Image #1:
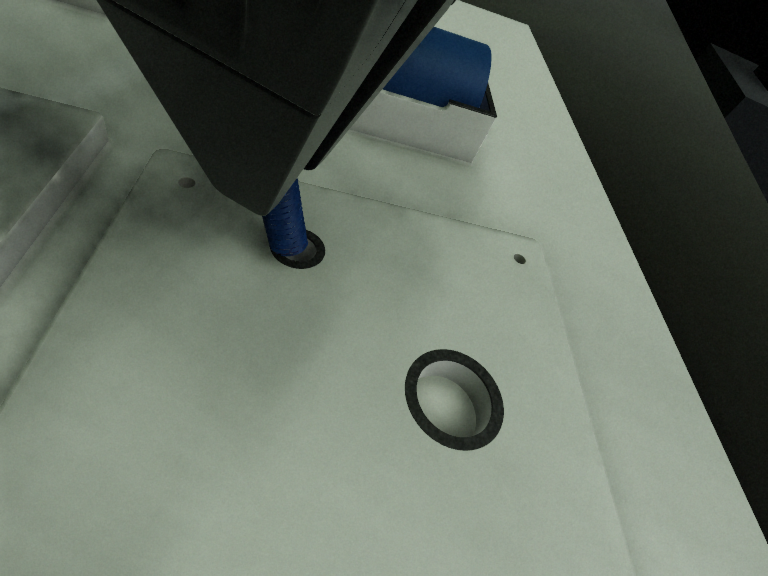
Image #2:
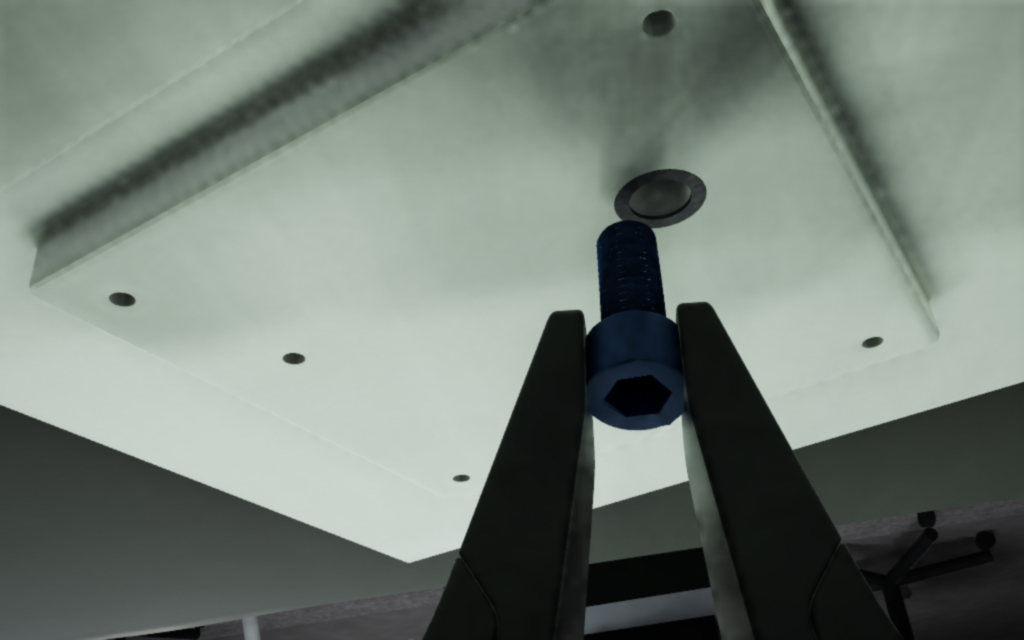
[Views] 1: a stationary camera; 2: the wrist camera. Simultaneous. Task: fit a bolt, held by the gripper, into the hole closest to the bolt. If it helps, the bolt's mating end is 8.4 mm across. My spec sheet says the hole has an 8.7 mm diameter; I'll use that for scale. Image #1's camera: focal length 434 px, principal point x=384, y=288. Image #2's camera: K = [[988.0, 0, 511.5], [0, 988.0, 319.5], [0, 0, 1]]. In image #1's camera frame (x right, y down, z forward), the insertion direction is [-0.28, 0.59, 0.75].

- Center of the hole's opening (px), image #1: x=298, y=247
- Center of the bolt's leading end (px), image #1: x=288, y=244
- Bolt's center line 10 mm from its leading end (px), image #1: x=281, y=207
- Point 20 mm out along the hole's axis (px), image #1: x=311, y=181
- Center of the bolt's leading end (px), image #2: x=626, y=241
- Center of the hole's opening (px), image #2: x=660, y=200
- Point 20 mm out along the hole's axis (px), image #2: x=683, y=319
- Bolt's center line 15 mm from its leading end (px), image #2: x=631, y=315
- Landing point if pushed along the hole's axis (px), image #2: x=620, y=207
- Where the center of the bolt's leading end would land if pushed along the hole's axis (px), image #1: x=285, y=262
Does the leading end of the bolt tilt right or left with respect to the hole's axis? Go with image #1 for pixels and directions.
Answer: Right
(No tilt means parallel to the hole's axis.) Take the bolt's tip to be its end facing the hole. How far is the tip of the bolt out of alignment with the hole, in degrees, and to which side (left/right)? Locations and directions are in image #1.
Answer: 16 degrees, right
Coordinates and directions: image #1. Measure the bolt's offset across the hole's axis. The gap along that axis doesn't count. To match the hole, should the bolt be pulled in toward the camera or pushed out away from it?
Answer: Pushed out
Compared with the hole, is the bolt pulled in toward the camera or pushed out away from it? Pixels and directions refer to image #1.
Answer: Pulled in
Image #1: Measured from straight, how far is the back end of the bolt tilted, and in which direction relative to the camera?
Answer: 3°, away from the camera
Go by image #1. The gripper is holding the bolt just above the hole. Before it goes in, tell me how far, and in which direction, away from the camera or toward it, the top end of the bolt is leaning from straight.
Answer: 3 degrees, away from the camera
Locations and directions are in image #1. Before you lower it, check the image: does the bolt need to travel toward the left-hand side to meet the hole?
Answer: No
